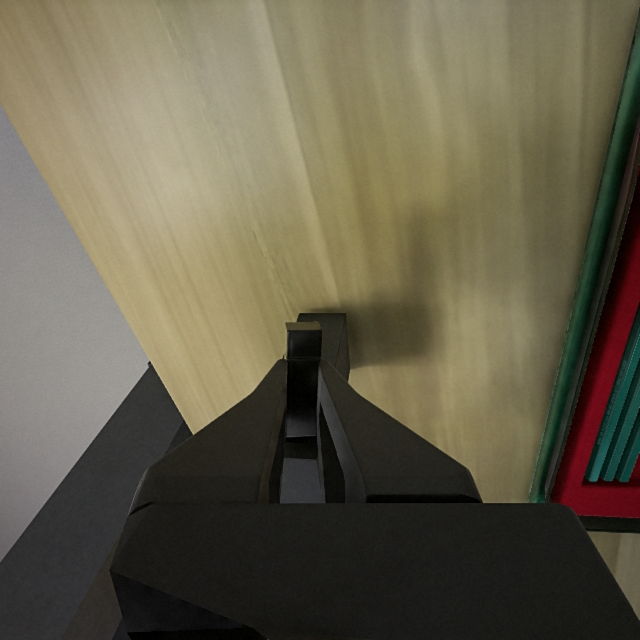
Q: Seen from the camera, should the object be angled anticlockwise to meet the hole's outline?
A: No
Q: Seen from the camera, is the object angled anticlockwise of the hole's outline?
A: Yes
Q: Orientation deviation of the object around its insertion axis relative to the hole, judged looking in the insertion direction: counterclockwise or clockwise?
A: counterclockwise
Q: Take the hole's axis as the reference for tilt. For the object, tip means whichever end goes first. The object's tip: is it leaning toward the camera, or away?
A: toward
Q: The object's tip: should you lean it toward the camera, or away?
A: away
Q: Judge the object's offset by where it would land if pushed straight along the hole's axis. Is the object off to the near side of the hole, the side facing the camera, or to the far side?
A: near
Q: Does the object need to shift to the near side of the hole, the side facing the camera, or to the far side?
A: far
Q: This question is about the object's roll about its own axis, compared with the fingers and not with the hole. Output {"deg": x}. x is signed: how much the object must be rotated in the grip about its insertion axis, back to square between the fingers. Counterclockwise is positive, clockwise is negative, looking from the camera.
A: {"deg": -6}
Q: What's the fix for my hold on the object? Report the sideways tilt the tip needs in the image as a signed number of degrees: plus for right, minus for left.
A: 9°
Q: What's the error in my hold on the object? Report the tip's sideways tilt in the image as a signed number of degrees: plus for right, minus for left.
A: -9°
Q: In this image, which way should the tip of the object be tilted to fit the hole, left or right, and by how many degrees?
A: Right, 9 degrees
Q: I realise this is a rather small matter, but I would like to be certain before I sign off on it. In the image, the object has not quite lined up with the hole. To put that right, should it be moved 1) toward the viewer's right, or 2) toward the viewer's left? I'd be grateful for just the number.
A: 2
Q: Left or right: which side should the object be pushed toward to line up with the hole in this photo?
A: left
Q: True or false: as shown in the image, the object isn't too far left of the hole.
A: True
